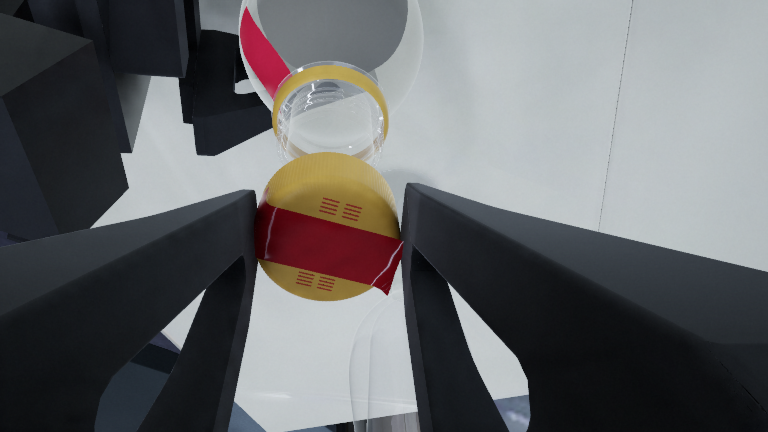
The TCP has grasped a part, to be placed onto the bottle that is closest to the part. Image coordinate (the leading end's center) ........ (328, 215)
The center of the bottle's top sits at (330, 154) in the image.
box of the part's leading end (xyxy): [259, 151, 395, 270]
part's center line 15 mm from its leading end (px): (327, 252)
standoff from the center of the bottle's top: 21 mm
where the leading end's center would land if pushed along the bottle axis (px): (330, 155)
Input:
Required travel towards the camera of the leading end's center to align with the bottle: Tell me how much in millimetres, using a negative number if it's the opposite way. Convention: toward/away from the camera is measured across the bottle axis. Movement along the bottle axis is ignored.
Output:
0
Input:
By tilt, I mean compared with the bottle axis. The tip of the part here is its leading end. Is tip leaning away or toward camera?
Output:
away
